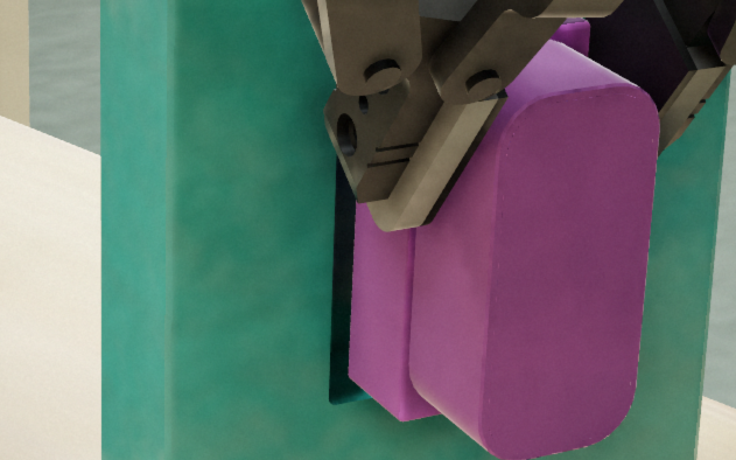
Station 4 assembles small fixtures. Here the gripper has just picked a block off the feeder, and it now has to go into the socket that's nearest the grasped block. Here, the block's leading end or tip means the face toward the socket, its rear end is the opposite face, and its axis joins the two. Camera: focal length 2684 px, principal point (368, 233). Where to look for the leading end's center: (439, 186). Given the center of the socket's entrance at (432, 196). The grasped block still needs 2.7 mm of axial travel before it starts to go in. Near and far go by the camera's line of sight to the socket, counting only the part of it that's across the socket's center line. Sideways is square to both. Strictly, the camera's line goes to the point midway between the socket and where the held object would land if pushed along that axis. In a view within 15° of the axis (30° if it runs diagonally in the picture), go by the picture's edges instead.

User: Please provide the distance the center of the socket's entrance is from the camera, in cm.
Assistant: 43.4 cm
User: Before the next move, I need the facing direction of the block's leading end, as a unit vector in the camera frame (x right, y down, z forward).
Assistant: [-0.48, -0.36, 0.80]
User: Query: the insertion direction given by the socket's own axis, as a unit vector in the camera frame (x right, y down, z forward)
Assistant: [-0.46, -0.34, 0.82]
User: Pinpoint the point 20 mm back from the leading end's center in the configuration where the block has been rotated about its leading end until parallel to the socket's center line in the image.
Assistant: (502, 228)
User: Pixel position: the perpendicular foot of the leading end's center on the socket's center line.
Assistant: (440, 202)
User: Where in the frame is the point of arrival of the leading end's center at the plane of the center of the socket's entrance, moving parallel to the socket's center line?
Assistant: (430, 180)
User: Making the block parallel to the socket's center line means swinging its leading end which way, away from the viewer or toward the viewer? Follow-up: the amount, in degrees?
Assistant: away, 1°
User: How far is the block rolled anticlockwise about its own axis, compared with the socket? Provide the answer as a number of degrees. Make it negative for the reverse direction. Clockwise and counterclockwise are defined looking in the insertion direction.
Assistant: 0
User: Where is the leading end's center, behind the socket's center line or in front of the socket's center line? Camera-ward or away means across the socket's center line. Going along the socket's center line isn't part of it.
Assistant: in front
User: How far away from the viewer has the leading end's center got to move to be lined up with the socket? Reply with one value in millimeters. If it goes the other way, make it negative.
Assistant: 2.0
